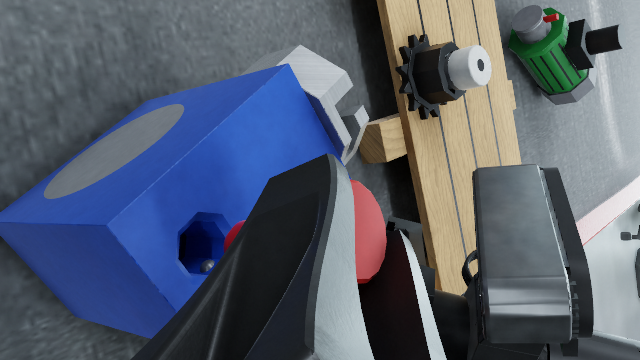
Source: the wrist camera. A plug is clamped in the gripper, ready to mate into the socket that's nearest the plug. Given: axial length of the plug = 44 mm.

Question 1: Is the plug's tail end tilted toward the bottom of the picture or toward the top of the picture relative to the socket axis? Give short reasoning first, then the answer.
Leading end at (238, 248)
30 mm back along its center line: (316, 236)
If it were straight, that would be at (310, 252)
The difference has a component of 16.5 px toward the top of the picture
At about 3.84 px/mm, that's 16.5 / 3.84 = 4.3 mm
Its tail end leans asin(4.3 / 30) = 8° that way, so its leading end points toward the bottom of the picture
Answer: up

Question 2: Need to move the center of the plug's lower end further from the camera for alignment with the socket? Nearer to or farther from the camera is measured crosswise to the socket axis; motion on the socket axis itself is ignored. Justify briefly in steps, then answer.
Leading end at (238, 248), socket at (207, 248)
Gap along the axis ≈ 12.6 mm
Pushed straight in, it lands at (213, 247)
Its miss has a component of 6.0 px further from the camera
Scale that way ≈ 2.68 px/mm
Offset = 6.0 / 2.68 = 2.2 mm
Answer: no

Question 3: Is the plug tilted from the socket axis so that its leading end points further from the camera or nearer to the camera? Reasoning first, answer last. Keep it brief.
If it were straight, the plug would be seen about 38° from end-on
It's seen about 43° from end-on
Its tail end leans 43 - 38 = 5° further from the camera, so its leading end points nearer to the camera
Answer: nearer
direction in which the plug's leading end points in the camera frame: [-0.77, 0.18, 0.61]
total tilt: 10°
